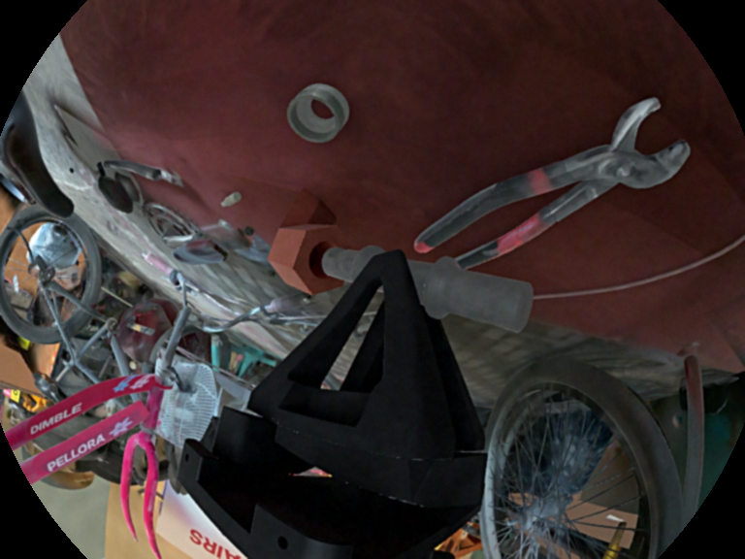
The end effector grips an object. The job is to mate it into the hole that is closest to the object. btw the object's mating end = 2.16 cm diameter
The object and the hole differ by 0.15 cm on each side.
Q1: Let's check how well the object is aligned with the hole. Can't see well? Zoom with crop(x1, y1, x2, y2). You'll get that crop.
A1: crop(230, 110, 480, 360)
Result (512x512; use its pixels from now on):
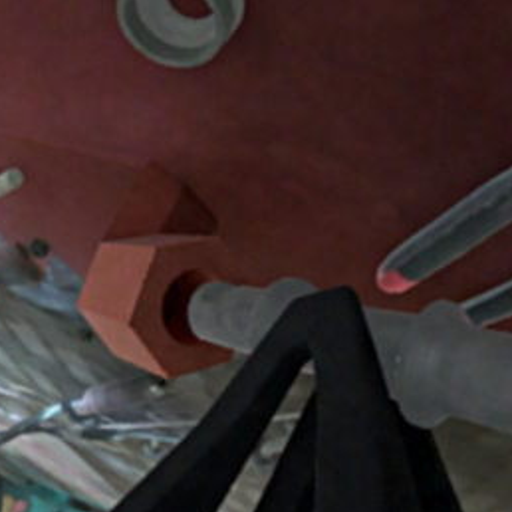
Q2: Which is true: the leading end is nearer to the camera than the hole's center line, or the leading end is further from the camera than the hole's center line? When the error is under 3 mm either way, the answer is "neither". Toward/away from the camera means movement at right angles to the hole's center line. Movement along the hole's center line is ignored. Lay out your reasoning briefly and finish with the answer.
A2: Leading end at [211, 310], hole at [195, 307]
Gap along the axis ≈ 22.2 mm
Pushed straight in, it lands at [170, 301]
Its miss has a component of 25.7 px nearer to the camera
Scale that way ≈ 2.71 px/mm
Offset = 25.7 / 2.71 = 9.5 mm
So: nearer
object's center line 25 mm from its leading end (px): [270, 324]
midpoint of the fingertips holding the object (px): [345, 319]
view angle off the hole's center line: 34°
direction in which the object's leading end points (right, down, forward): [-0.68, -0.18, 0.71]
